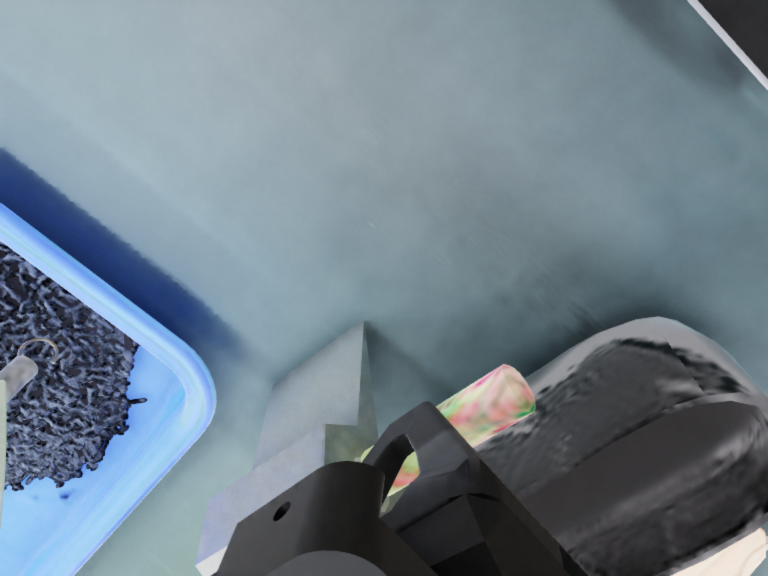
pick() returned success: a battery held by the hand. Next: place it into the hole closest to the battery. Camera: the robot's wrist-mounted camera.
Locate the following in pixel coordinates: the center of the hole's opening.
(370, 484)

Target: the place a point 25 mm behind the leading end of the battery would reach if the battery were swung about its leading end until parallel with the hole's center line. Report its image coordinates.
(444, 433)

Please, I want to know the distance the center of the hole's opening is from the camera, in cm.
18.0 cm

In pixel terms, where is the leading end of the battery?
(374, 474)

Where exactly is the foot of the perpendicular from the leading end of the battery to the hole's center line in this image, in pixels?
(373, 482)

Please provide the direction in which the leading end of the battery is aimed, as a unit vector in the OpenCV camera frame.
[-0.75, 0.56, 0.36]

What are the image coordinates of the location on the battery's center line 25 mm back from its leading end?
(444, 432)

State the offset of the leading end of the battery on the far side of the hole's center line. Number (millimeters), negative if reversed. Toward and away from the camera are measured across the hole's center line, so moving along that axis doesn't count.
3

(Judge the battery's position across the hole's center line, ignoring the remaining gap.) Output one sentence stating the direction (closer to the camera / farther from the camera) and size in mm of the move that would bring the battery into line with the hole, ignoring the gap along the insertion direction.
Move it 3 mm closer to the camera.

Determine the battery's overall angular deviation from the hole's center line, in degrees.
0.3 degrees
